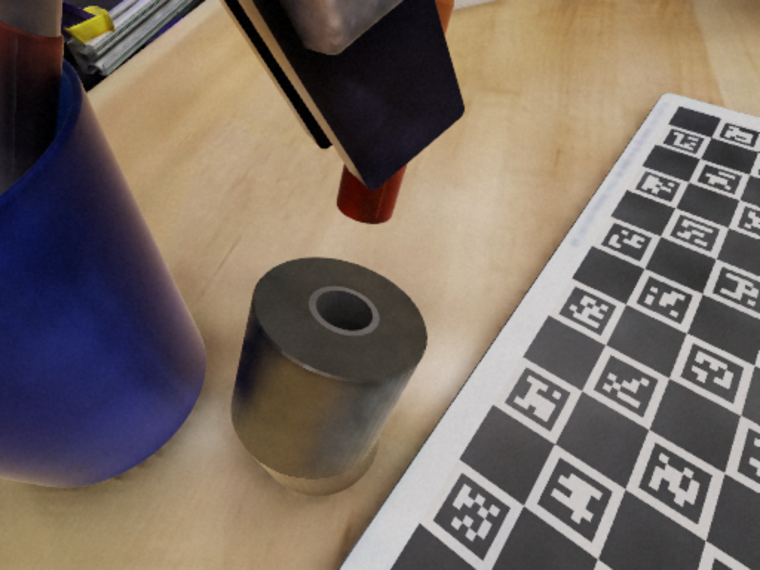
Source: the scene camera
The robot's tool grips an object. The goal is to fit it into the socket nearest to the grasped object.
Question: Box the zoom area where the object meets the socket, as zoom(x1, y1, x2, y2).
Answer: zoom(200, 130, 440, 370)
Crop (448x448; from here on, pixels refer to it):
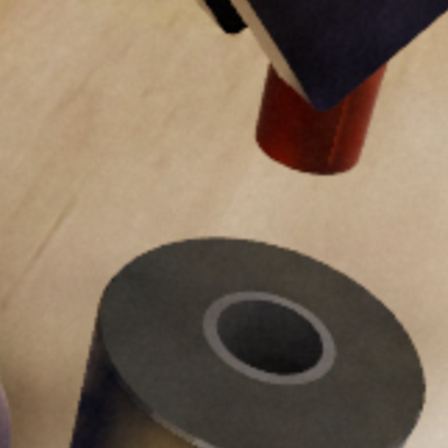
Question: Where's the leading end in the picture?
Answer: (306, 149)
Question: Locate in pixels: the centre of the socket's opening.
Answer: (270, 335)
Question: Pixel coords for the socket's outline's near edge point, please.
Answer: (259, 370)
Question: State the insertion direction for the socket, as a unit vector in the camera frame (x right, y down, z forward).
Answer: [-0.32, 0.77, 0.55]
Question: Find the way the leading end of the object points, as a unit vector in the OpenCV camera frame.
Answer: [-0.24, 0.78, 0.58]
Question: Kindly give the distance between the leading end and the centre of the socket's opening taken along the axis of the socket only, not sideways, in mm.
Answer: 25
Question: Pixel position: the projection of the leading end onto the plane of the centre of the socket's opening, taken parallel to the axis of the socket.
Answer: (250, 313)
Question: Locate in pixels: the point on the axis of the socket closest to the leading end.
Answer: (331, 170)
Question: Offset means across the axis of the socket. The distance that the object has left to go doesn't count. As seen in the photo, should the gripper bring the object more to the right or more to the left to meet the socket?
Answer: It should bring it more to the right.
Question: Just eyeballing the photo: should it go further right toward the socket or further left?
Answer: It should go further right.
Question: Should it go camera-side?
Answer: Yes.
